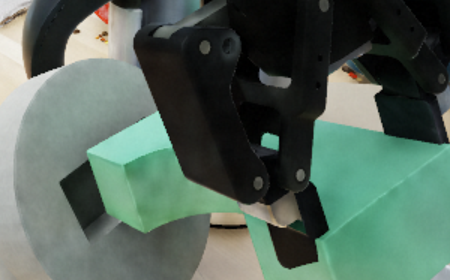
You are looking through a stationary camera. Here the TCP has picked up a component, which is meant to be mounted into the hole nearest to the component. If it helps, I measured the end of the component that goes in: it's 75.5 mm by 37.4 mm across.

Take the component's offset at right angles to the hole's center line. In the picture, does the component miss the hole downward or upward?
It misses upward in the picture.
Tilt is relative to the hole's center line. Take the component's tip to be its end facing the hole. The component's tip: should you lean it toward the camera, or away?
toward
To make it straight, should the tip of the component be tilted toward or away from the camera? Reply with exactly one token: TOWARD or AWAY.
TOWARD
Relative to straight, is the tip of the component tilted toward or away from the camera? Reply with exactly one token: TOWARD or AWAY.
AWAY
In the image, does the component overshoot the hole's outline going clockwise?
Yes.
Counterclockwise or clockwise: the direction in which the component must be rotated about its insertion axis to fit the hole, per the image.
counterclockwise
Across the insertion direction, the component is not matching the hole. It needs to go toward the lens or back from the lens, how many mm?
Toward the lens, 13.7 mm.
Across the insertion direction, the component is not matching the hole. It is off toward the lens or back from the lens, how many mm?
Back from the lens, 13.7 mm.
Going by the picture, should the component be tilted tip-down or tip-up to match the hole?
tip-down
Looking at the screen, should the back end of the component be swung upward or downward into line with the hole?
upward
